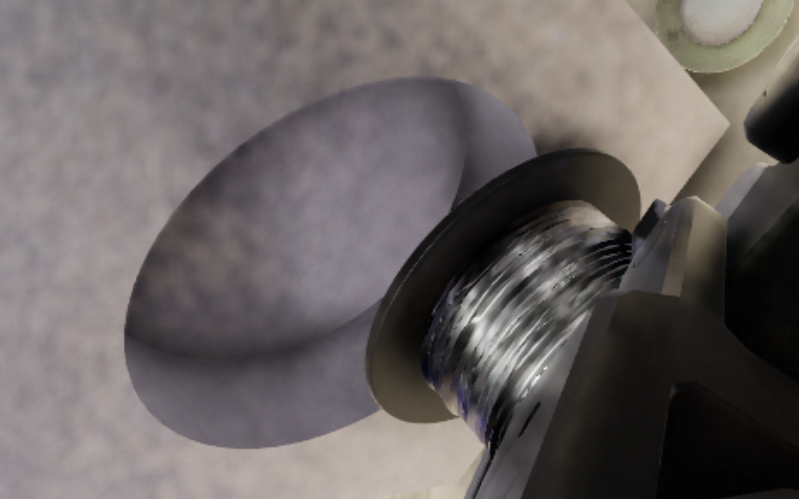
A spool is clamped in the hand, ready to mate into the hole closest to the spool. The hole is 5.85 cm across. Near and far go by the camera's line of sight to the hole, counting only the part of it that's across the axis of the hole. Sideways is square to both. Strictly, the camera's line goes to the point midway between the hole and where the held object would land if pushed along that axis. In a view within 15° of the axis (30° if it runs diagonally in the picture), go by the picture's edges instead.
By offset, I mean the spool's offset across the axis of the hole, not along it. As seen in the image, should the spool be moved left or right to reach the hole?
Left
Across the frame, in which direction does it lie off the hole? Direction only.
right
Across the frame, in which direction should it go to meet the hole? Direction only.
left
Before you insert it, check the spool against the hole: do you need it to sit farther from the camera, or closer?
Closer
